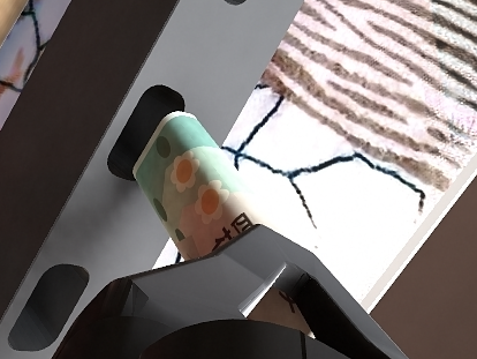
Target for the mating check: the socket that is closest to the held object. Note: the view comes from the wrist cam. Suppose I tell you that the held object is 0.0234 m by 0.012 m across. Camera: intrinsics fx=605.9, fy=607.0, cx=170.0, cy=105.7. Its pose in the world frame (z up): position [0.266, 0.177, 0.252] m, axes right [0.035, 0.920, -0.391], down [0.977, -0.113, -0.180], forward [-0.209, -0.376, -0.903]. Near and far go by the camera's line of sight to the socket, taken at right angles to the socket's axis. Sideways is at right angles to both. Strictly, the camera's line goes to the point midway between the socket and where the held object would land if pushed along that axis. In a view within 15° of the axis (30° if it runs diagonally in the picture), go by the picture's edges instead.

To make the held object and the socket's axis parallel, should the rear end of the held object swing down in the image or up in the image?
Up
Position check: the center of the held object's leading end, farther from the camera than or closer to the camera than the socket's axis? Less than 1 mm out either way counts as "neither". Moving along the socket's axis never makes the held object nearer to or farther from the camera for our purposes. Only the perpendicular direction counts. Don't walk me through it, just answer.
neither
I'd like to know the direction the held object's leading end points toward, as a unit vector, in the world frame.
[-0.71, -0.60, -0.37]
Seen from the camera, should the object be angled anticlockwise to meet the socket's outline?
No
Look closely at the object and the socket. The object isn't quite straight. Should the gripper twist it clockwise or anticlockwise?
clockwise
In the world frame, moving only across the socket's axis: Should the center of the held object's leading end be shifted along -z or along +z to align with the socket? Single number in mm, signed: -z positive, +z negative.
0
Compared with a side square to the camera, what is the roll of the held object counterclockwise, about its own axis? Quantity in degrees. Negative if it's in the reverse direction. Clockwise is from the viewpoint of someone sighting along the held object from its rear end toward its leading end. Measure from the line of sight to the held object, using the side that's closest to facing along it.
+33
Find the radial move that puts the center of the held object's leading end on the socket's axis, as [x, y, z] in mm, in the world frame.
[0.0, -0.1, 0.1]
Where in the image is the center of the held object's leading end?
[163, 145]
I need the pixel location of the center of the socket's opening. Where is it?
[147, 133]
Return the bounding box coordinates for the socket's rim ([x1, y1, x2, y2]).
[107, 84, 184, 181]
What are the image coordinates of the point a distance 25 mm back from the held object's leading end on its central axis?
[206, 208]
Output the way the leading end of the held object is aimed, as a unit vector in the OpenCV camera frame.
[-0.43, -0.56, 0.71]
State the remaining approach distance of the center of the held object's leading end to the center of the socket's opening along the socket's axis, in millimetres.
8 mm
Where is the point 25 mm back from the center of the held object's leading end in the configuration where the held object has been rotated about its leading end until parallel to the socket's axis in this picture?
[223, 189]
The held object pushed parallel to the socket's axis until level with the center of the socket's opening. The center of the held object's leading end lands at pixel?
[147, 134]
